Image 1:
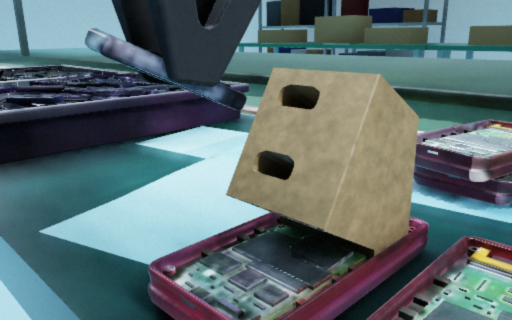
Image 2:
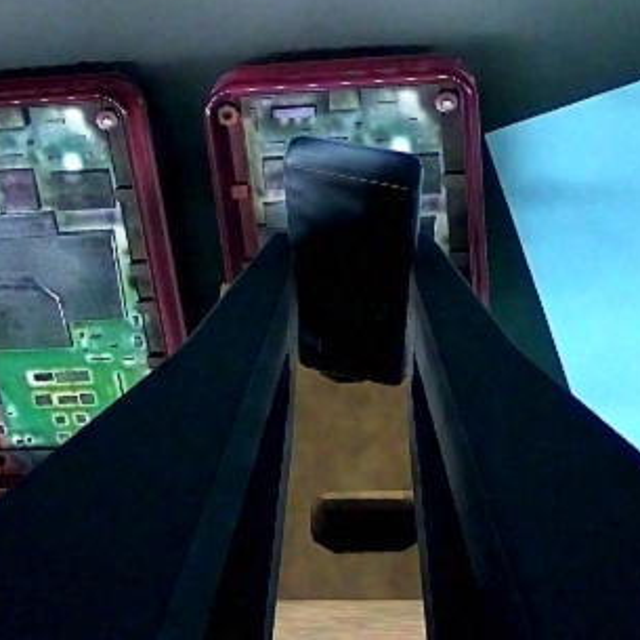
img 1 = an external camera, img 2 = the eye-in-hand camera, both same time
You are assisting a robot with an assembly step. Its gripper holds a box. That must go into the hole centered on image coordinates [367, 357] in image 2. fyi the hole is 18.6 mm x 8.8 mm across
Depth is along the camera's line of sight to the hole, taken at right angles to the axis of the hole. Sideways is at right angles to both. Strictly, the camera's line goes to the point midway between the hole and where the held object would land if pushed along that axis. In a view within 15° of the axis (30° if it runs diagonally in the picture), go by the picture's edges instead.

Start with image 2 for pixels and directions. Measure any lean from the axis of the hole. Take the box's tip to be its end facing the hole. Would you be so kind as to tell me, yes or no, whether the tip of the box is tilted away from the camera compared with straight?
No
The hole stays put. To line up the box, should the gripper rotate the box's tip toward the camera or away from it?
Rotate the tip 4° away from the camera.
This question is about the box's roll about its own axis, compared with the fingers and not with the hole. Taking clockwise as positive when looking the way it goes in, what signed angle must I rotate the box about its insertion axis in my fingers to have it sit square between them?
-13°
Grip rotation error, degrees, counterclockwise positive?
-13°
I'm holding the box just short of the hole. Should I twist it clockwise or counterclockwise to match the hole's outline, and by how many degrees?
Counterclockwise, 12 degrees.
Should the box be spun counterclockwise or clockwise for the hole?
Counterclockwise
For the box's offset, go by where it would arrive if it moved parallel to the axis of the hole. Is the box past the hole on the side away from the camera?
No
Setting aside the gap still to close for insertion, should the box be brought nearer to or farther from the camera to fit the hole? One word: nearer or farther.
farther
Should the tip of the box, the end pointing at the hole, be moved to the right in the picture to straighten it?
Yes
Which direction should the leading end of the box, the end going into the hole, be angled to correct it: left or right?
right
